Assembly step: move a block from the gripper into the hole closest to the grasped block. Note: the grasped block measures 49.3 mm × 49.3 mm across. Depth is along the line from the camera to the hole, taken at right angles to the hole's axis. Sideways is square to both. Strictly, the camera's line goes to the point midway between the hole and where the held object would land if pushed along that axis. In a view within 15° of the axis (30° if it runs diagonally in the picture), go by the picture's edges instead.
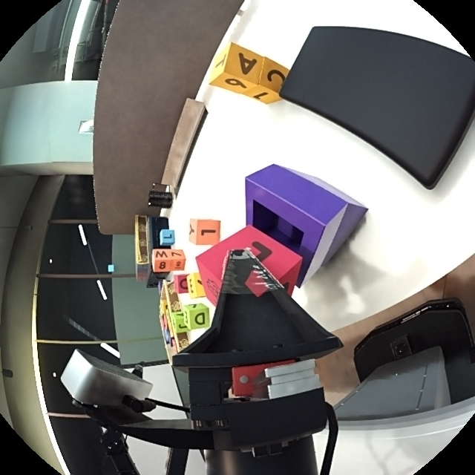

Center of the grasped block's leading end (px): (271, 263)
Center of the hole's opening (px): (273, 237)
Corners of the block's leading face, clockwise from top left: (249, 223), (303, 257), (291, 298), (249, 266)
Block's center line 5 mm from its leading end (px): (267, 266)
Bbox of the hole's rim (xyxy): [252, 199, 304, 271]
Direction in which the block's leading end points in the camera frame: [0.74, -0.46, 0.48]
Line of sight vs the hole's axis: 57 deg
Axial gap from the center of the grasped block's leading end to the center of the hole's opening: 17.2 mm
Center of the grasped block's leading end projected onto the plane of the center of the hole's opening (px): (285, 251)
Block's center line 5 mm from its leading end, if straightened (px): (267, 267)

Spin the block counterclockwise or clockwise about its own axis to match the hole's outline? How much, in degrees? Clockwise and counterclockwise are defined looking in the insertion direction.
6 deg clockwise

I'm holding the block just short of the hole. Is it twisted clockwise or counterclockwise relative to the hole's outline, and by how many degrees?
Counterclockwise, 6 degrees.

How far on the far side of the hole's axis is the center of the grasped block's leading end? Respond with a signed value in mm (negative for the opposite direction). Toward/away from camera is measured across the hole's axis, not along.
-0.5

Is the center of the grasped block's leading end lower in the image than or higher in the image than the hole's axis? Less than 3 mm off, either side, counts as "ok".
Lower

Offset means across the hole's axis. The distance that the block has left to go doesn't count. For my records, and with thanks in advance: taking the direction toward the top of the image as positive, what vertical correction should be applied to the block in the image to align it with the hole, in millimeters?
+15.0 mm

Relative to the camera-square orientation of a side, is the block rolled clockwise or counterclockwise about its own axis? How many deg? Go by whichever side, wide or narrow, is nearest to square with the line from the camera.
28 deg counterclockwise

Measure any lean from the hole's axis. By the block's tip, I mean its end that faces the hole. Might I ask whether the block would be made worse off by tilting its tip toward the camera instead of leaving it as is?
No

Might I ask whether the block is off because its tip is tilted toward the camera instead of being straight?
No
